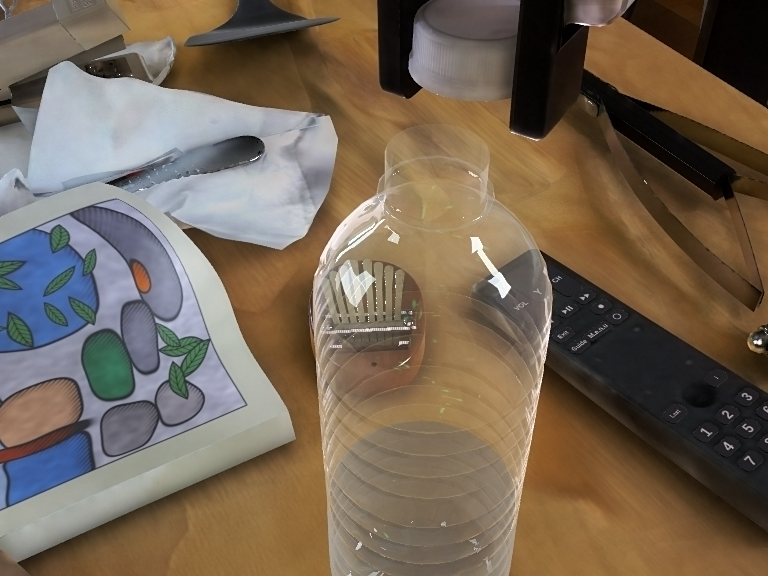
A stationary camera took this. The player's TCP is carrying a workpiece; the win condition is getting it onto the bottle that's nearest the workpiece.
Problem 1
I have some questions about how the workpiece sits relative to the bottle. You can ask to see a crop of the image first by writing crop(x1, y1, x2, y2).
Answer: crop(320, 0, 690, 370)
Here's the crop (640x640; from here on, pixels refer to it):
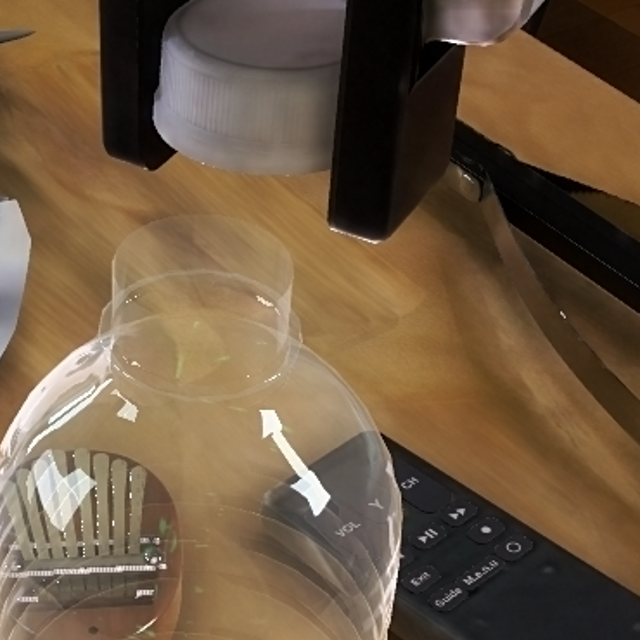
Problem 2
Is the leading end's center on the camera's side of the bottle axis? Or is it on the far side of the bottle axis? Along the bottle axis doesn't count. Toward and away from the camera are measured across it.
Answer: far side
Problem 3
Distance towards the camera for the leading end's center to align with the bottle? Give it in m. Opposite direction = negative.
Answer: 0.0032
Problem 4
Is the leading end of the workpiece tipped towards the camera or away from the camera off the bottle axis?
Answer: towards
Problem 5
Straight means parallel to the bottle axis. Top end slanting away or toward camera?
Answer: away
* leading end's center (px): (268, 120)
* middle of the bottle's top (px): (200, 325)
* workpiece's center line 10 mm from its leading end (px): (273, 43)
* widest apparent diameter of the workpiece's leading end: 231 px
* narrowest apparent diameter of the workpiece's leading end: 107 px
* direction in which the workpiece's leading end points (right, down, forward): [0.00, 0.77, 0.64]
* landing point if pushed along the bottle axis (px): (253, 313)
